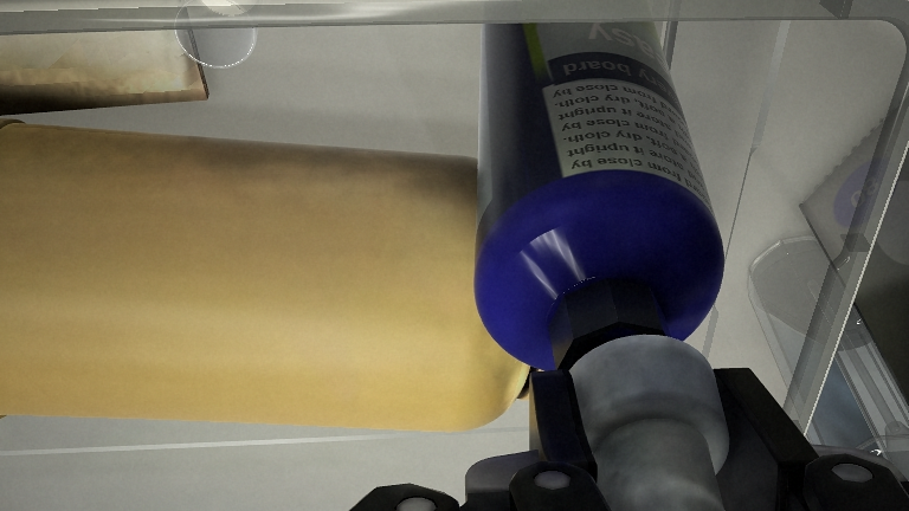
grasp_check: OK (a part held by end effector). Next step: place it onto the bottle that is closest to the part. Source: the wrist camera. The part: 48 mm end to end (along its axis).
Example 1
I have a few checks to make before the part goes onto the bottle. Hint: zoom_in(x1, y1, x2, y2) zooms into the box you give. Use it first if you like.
zoom_in(470, 241, 740, 511)
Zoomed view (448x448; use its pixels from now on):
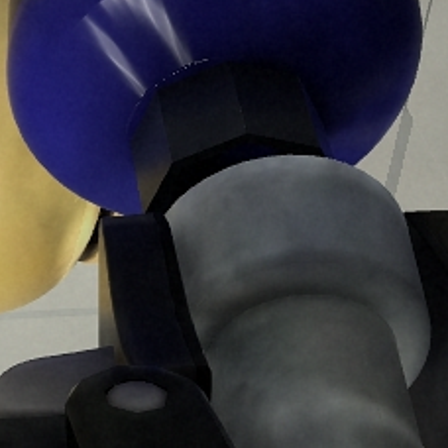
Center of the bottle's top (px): x=245, y=205
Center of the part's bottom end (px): x=276, y=251
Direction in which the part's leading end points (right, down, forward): [-0.02, -0.57, 0.82]
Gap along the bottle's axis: 7 mm
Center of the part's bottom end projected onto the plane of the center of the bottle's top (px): x=263, y=202

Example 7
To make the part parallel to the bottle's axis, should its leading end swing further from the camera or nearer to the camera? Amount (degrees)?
Nearer, 5 degrees

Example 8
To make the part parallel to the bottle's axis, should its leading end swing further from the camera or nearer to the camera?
Nearer

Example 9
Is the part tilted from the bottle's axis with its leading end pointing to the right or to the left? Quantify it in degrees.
Right, 1 degree

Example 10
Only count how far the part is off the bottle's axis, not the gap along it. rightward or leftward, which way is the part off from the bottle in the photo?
rightward

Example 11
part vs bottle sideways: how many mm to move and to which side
2 mm, left
